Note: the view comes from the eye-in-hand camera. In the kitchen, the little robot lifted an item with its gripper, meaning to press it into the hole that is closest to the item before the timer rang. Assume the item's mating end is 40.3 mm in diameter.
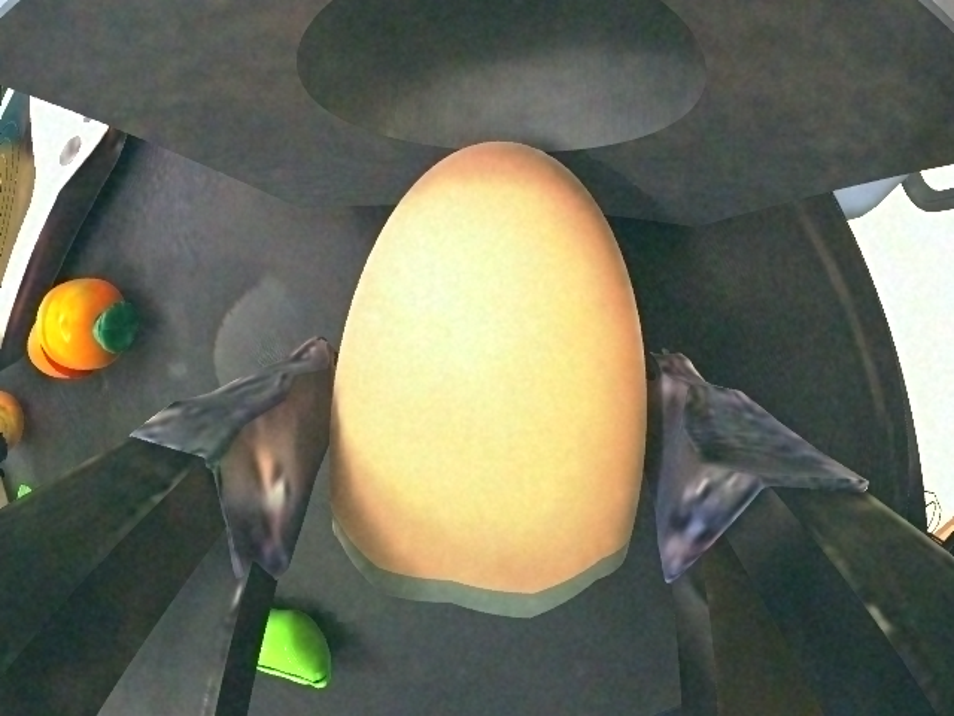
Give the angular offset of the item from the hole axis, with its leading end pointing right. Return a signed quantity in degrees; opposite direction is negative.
1.1
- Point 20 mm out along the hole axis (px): [495, 271]
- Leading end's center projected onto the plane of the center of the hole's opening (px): [505, 127]
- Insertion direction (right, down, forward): [0.04, -0.99, -0.15]
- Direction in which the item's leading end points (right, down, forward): [0.05, -0.98, -0.18]
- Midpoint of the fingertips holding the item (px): [491, 366]
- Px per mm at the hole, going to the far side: 4.2

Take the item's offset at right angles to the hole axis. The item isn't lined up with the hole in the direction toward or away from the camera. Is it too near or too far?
Too far

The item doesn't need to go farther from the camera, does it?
No, it doesn't.
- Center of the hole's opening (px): [500, 89]
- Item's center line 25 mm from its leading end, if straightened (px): [497, 338]
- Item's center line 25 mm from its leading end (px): [494, 337]

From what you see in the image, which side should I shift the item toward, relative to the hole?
The left

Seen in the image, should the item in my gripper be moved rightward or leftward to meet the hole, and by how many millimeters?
Leftward, 0.6 mm

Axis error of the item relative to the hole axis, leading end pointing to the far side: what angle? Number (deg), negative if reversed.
-2.1
